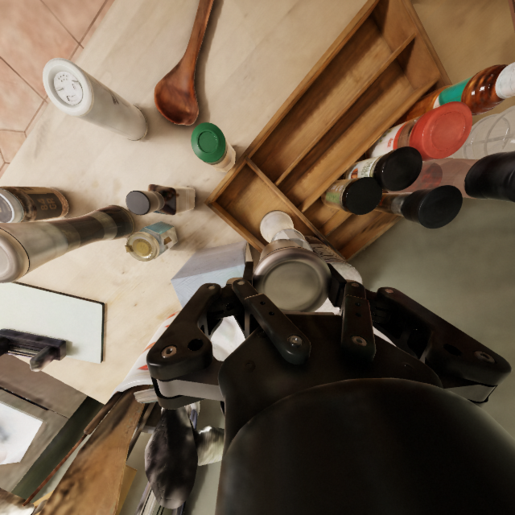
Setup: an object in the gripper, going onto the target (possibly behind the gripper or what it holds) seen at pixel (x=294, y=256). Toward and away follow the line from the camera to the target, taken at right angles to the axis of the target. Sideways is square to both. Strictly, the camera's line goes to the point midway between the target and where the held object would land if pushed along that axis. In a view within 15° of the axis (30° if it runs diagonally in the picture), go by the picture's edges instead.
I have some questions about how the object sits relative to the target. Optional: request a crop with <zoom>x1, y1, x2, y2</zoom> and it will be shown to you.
<zoom>220, 220, 340, 340</zoom>
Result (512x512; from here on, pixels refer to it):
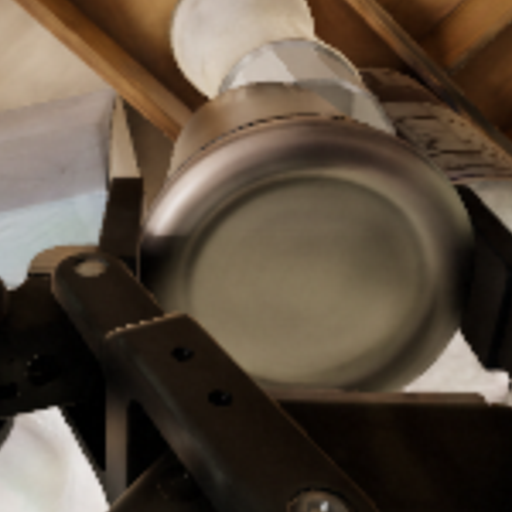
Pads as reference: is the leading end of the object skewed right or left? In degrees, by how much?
0°
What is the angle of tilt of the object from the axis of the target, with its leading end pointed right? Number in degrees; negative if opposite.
1
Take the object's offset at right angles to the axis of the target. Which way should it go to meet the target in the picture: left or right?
Right
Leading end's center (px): [263, 170]
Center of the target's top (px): [315, 155]
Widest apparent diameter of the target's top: 163 px
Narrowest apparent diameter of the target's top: 146 px
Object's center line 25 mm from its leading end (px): [278, 210]
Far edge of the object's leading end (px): [302, 243]
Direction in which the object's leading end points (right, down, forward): [0.00, -0.35, 0.94]
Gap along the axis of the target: 4 mm
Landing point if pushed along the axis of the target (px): [261, 164]
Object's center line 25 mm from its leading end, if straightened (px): [280, 210]
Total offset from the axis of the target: 14 mm
